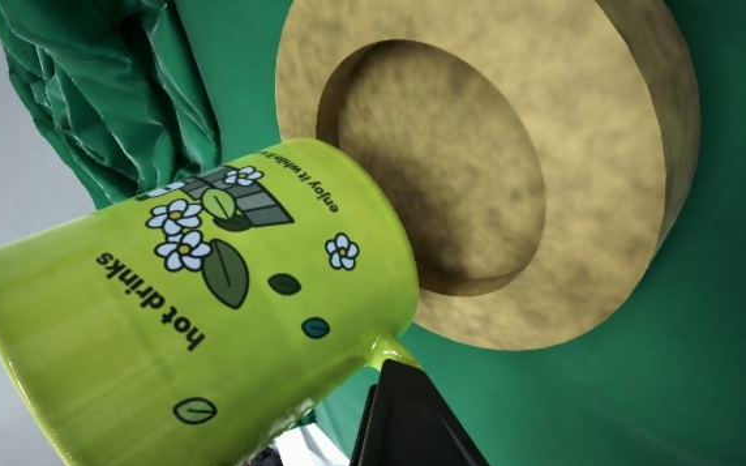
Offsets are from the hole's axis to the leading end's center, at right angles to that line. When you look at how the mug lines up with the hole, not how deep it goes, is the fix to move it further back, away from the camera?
No

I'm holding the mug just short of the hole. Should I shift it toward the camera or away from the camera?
I should shift it toward the camera.

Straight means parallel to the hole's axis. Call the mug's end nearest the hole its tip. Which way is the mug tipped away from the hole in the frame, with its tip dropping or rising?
dropping

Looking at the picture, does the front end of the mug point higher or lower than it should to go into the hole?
lower

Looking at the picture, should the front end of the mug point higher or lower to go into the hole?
higher

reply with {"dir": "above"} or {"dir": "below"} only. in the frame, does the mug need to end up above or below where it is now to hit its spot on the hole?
{"dir": "above"}

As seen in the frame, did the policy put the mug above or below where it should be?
Below
